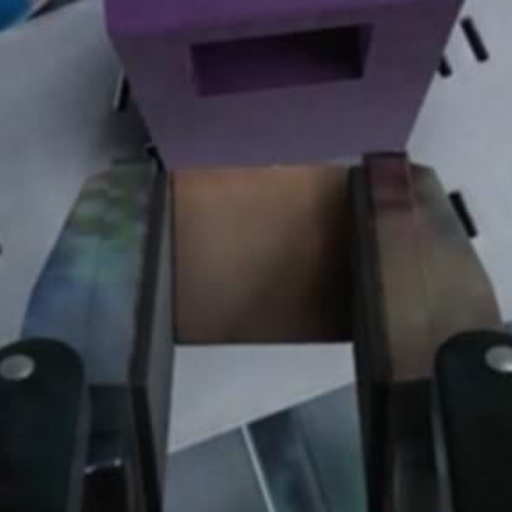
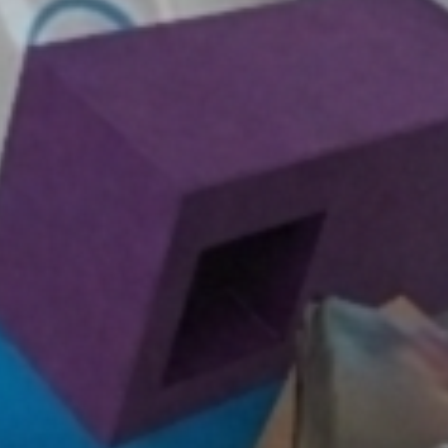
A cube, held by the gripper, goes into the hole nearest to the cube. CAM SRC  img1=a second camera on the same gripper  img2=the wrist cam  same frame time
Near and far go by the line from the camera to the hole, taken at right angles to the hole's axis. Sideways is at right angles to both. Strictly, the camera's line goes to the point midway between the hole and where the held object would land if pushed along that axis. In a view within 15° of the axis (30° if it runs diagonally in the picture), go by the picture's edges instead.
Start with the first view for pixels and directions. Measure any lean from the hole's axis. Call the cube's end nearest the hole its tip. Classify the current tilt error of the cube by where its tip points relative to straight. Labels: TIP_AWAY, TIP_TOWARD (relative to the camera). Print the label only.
TIP_TOWARD

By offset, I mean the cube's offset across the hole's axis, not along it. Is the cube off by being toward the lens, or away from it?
Away from the lens, 3.3 mm.

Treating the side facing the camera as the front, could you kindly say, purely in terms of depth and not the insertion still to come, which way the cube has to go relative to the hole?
Toward the front

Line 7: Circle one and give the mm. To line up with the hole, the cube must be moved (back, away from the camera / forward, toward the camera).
Forward, toward the camera, 3.3 mm

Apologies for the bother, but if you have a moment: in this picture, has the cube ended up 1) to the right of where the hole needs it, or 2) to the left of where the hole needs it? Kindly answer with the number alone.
2

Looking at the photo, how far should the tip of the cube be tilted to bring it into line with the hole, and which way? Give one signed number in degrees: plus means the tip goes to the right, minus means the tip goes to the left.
-5°

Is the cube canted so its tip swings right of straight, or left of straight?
Right

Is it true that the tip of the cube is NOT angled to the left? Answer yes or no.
yes
